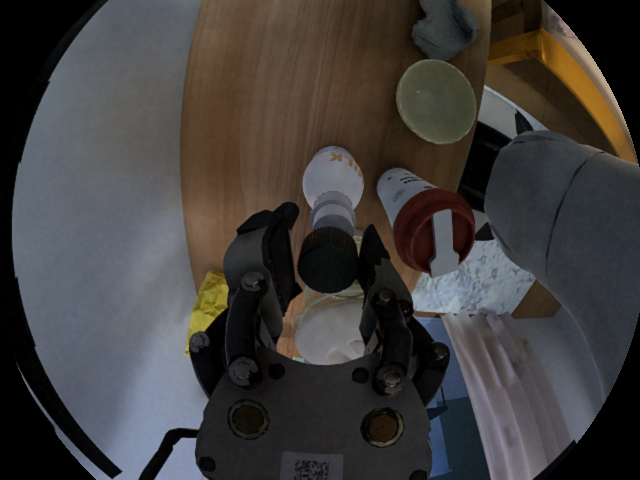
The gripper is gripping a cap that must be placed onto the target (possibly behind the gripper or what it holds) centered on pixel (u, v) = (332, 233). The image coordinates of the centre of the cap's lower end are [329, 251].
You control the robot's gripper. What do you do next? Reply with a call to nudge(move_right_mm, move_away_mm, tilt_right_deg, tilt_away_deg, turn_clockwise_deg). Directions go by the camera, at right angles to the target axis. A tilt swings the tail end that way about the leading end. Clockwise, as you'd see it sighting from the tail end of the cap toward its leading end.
nudge(2.0, -2.9, 0, 0, 0)
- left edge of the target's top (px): [311, 233]
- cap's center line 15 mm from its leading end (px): [328, 266]
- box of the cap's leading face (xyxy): [301, 226, 357, 273]
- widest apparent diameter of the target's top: 42 px
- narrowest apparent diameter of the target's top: 37 px
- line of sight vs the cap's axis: 32°
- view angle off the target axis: 28°
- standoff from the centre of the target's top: 15.8 mm
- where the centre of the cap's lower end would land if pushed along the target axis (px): [329, 237]
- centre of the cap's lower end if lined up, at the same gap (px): [332, 246]
